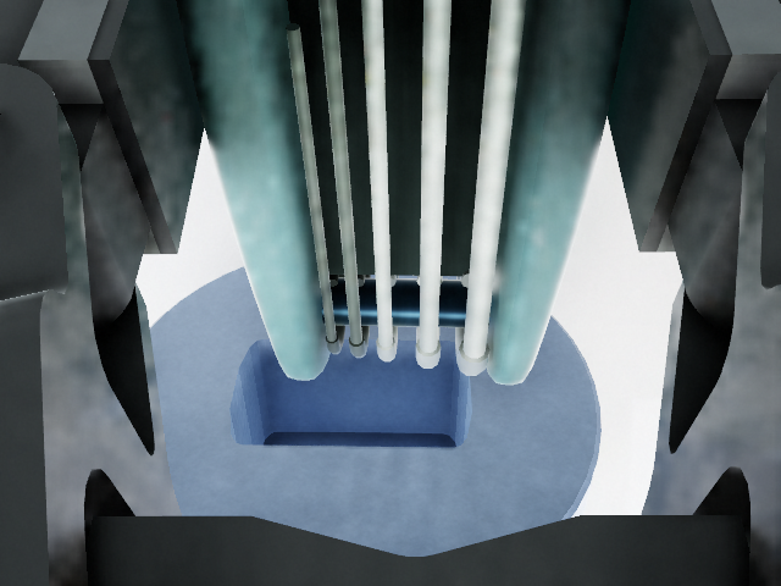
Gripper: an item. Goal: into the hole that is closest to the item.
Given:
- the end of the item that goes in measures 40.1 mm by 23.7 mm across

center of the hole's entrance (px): (352, 389)
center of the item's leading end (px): (406, 352)
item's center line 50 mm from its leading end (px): (405, 63)
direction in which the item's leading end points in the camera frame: [0.02, 0.67, 0.74]
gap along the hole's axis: 19 mm
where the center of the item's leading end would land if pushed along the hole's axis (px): (405, 434)
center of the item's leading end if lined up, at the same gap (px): (347, 308)
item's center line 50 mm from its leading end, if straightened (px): (409, 35)
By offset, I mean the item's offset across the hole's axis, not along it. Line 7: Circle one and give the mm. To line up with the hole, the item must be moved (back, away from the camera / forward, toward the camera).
Back, away from the camera, 10 mm
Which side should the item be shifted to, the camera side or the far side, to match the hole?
The far side, 10 mm.
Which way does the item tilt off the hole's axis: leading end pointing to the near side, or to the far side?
far side
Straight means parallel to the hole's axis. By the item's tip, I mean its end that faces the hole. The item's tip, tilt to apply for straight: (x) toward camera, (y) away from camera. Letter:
x
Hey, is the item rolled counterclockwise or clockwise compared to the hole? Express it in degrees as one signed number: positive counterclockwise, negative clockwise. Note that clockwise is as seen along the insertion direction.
-1
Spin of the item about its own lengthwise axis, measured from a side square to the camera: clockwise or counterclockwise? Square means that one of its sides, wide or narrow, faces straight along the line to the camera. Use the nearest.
clockwise
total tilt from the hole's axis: 7 degrees
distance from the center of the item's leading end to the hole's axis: 14 mm
